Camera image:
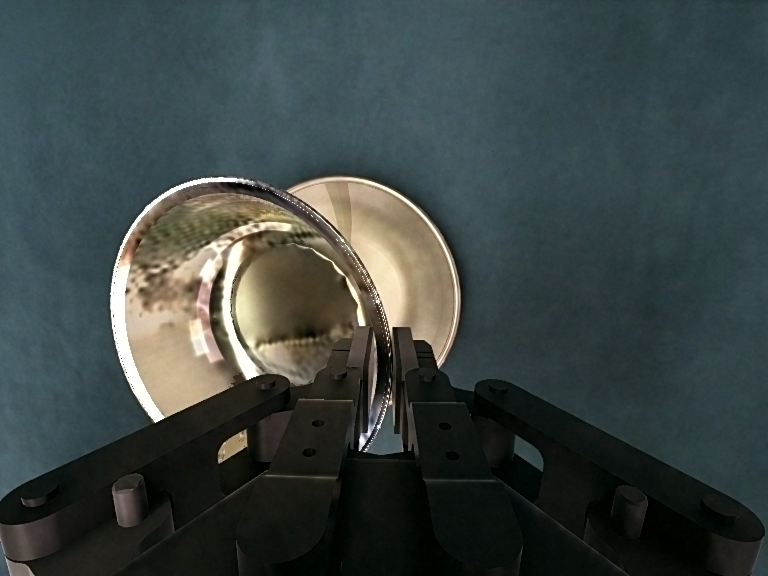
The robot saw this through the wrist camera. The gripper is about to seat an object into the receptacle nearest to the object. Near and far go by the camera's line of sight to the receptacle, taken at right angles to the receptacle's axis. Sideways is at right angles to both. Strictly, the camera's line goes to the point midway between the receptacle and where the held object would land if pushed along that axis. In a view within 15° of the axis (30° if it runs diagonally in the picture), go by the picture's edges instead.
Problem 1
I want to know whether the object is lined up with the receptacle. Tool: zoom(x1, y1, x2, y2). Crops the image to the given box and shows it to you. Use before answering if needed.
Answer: zoom(120, 90, 550, 520)
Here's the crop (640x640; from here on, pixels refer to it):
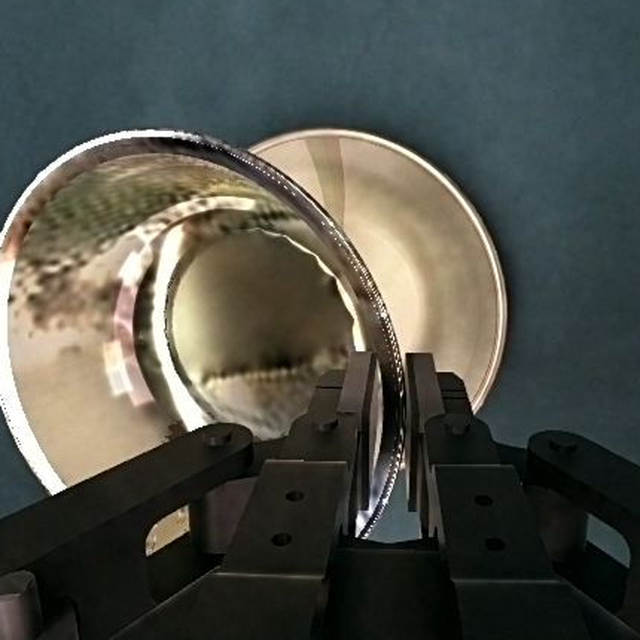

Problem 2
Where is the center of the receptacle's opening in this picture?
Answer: [325, 310]

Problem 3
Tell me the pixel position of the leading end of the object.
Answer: [258, 336]

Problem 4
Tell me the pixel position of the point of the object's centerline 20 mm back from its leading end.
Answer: [223, 354]

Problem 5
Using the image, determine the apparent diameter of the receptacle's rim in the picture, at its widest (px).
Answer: 340

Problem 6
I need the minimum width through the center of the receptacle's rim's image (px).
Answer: 312

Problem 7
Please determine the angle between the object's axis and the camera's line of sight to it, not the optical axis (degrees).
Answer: 35

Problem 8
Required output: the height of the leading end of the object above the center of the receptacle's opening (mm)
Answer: 37

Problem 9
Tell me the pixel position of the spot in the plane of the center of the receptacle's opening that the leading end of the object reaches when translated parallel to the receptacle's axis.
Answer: [302, 314]

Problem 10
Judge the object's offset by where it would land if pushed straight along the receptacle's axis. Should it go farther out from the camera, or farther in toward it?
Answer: Farther in toward the camera, 9 mm.

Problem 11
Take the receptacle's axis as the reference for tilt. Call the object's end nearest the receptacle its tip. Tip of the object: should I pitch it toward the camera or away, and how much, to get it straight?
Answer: Away, 5°

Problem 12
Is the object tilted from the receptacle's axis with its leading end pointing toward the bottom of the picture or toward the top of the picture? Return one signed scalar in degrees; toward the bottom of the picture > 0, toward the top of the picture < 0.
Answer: -1
